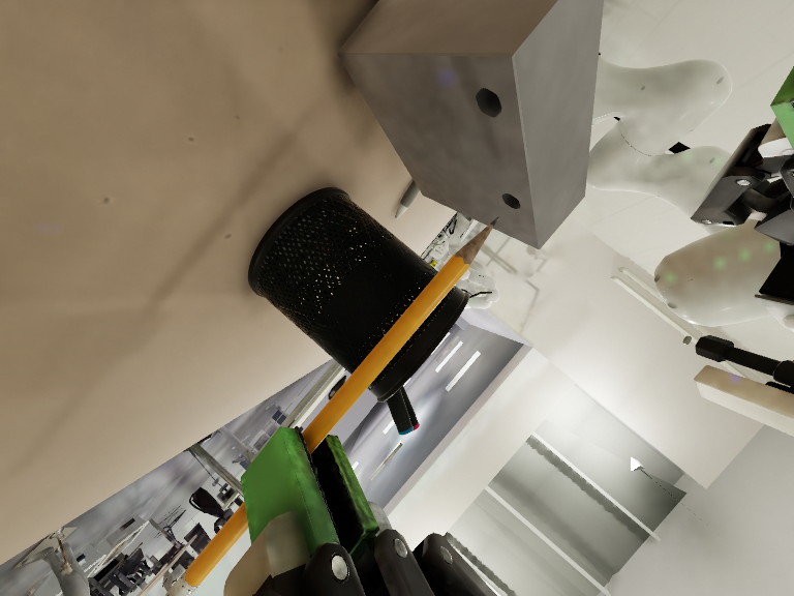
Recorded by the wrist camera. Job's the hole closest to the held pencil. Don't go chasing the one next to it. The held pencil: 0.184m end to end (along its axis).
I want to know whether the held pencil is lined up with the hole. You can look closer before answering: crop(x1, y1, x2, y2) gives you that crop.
crop(420, 150, 570, 300)
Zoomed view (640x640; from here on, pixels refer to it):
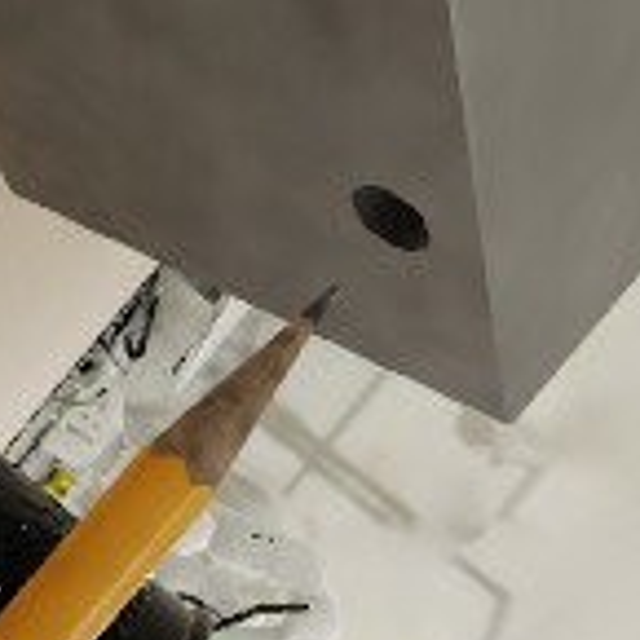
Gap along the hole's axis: 8 mm
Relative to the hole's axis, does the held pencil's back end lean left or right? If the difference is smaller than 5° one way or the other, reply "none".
none
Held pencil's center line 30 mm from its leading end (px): (96, 568)
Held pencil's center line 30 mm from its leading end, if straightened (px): (97, 569)
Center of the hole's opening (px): (390, 218)
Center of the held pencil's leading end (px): (336, 287)
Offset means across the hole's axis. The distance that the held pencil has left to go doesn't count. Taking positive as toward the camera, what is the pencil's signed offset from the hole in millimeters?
+3 mm
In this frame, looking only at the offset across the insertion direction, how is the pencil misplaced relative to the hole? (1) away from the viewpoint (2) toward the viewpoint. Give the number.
2
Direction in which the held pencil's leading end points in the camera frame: [0.65, -0.76, -0.02]
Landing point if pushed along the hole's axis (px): (402, 207)
